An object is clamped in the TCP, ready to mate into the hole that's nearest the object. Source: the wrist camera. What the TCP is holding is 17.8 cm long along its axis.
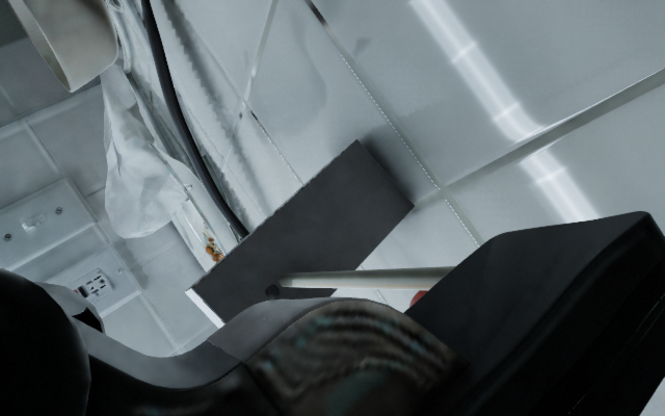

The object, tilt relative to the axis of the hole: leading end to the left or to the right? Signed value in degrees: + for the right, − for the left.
-1

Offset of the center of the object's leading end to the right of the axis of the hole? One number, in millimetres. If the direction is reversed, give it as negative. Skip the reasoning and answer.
3

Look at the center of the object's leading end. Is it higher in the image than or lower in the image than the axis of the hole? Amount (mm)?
Higher, 4 mm

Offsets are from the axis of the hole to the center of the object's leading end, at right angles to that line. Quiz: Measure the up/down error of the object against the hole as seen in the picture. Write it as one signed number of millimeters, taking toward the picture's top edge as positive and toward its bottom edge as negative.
+4 mm

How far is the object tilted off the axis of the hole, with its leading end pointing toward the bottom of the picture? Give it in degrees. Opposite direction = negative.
-3
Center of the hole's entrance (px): [272, 291]
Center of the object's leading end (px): [284, 280]
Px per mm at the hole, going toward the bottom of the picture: 2.8
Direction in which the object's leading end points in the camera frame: [-0.36, 0.14, 0.92]
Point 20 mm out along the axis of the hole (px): [286, 289]

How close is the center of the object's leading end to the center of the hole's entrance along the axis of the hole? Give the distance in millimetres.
Unclear when looking along the axis: probably 0 to 11 mm. A side view would help.
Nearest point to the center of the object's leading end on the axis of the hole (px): [275, 291]
